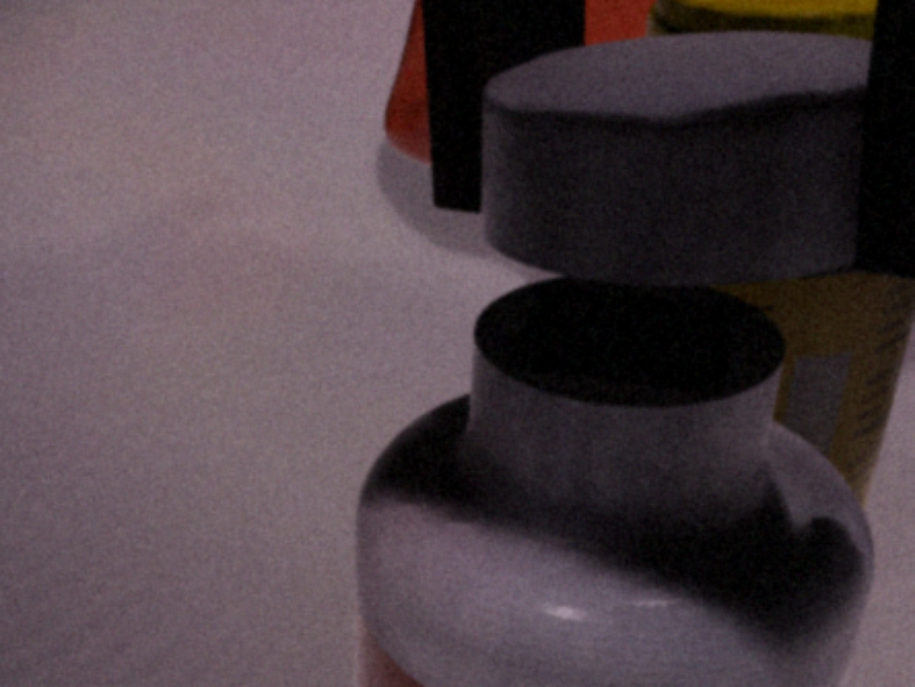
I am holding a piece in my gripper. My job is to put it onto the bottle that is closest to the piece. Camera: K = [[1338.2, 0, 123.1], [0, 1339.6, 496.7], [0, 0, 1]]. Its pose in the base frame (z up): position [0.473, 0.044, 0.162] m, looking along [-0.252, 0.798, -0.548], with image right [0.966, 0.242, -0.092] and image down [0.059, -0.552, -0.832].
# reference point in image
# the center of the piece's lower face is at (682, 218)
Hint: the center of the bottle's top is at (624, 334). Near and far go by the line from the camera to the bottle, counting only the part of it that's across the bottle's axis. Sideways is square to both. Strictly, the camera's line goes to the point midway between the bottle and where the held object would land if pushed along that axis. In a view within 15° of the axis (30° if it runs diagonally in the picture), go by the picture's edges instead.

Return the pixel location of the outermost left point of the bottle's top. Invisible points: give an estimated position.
(474, 322)
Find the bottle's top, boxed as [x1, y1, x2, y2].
[475, 273, 784, 406]
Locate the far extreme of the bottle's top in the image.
(634, 273)
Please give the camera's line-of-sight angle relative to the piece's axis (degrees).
72.4°
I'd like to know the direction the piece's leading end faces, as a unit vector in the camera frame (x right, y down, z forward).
[0.12, 0.88, 0.46]
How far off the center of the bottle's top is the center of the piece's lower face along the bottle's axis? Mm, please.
11.9 mm
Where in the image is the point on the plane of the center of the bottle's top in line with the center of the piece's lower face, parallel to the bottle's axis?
(666, 324)
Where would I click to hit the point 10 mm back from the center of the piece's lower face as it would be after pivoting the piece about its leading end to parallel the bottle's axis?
(696, 121)
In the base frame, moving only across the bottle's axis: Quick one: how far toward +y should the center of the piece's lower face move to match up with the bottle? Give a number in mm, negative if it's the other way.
-2.5
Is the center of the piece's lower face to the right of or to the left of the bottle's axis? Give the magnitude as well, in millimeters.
Right, 4.0 mm
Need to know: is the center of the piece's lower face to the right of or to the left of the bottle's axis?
Right
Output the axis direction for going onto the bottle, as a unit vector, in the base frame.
[0.00, 0.00, -1.00]
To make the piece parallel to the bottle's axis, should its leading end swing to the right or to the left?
Left
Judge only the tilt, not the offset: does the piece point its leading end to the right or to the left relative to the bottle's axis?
Right
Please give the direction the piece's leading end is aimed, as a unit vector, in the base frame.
[0.05, -0.08, -1.00]
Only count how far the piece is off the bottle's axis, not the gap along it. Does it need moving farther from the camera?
No.
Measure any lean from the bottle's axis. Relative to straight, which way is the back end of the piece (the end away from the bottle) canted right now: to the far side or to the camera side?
Far side
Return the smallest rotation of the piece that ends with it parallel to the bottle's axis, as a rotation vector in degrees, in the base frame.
[5, 3, 0]
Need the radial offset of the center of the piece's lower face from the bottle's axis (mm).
5.0 mm
